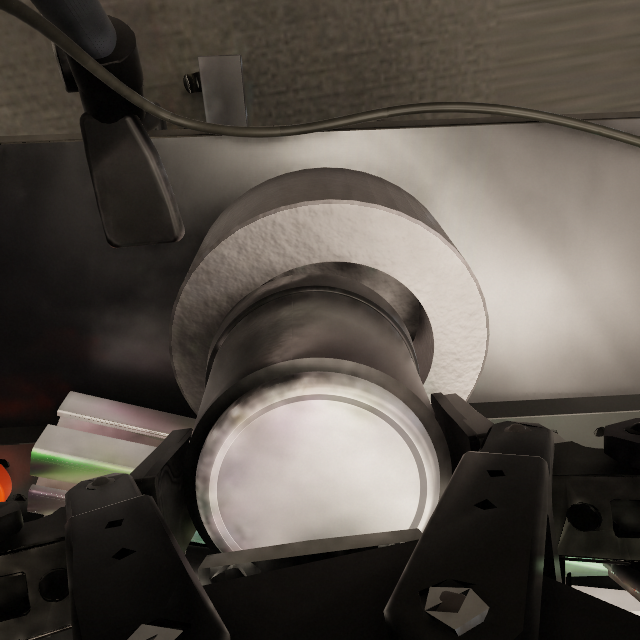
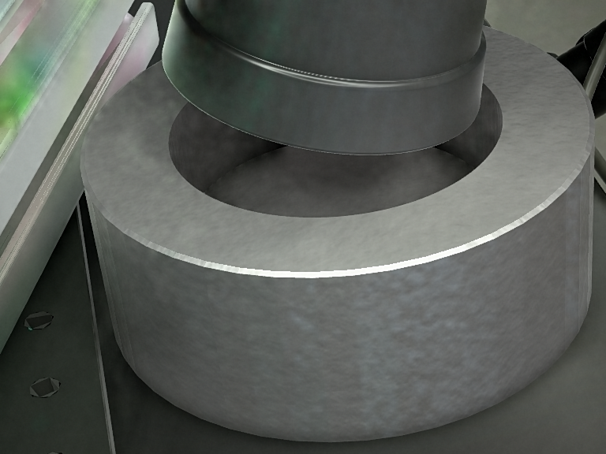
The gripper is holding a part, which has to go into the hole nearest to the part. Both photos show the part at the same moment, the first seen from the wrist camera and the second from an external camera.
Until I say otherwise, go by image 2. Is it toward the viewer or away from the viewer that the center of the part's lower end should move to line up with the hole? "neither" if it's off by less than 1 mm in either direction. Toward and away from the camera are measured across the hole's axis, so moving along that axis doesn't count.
Toward

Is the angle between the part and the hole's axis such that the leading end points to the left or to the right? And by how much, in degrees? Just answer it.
14.0° left

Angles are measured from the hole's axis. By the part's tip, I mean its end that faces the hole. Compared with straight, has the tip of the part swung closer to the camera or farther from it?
closer

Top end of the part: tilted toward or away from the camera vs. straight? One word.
away
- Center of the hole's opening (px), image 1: [330, 357]
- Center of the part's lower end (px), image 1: [312, 374]
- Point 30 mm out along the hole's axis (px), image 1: [334, 408]
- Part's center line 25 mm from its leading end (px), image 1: [312, 403]
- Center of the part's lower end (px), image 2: [321, 76]
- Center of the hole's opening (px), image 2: [334, 123]
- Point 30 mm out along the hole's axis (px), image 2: [323, 7]
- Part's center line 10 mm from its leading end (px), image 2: [328, 37]
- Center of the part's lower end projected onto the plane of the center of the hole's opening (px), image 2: [324, 110]
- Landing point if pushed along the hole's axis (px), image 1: [311, 360]
